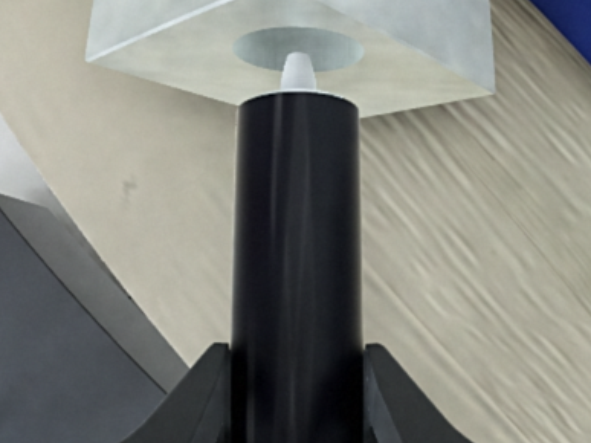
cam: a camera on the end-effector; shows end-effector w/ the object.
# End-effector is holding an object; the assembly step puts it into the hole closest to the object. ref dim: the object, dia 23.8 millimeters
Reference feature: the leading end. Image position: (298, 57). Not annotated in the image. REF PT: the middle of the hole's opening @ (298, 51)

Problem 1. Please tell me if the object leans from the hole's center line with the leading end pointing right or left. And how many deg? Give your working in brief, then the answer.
Leading end at (298, 57)
50 mm back along its center line: (297, 312)
If it were straight, that would be at (290, 312)
The difference has a component of 7.1 px right
At about 5.45 px/mm, that's 7.1 / 5.45 = 1.3 mm
Its rear end leans asin(1.3 / 50) = 1° that way, so its leading end points left
Answer: 1 degree left
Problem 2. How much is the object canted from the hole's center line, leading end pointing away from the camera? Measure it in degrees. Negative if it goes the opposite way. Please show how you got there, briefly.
If it were straight, the object would be seen about 70° from end-on
It's seen about 66° from end-on
Its rear end leans 70 - 66 = 4° closer to the camera, so its leading end points farther from the camera
Answer: +4
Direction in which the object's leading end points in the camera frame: [0.00, -0.95, 0.32]
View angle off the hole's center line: 70 degrees
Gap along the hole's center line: 1.2 mm
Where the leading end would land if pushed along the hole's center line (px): (298, 51)
